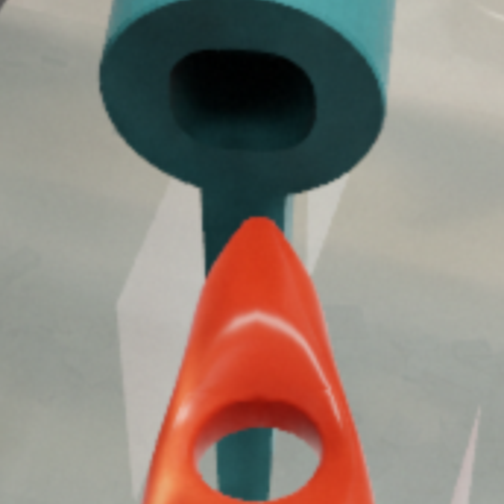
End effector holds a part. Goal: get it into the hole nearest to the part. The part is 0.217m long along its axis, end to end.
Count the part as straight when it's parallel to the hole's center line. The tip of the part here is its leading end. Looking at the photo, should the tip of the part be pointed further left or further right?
It should be pointed further right.

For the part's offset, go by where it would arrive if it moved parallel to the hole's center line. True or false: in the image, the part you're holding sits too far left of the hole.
False

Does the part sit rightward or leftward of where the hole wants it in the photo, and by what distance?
Rightward, 3 mm

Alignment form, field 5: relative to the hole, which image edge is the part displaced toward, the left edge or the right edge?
Right edge

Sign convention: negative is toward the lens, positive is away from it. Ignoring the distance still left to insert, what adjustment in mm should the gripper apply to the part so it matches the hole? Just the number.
-11
